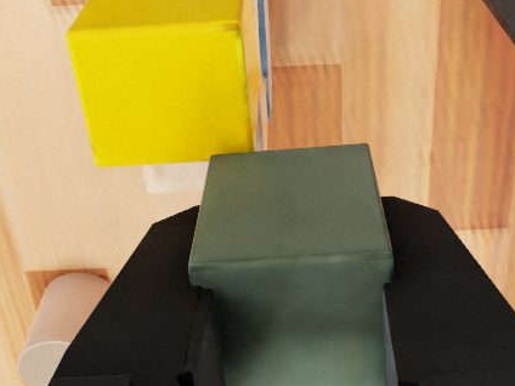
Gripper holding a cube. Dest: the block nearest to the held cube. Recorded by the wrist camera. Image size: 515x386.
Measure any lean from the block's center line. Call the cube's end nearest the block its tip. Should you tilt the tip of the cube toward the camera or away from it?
toward

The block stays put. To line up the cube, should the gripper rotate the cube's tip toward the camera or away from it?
Rotate the tip 5.5° toward the camera.

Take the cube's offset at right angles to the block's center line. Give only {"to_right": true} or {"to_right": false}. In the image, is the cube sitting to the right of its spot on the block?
{"to_right": true}

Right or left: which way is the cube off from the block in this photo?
It's off to the right.

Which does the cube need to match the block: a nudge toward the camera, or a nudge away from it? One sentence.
It needs a nudge away from the camera.

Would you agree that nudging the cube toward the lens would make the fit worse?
Yes

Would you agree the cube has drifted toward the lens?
Yes

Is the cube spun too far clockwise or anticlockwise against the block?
anticlockwise

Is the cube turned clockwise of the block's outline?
No.
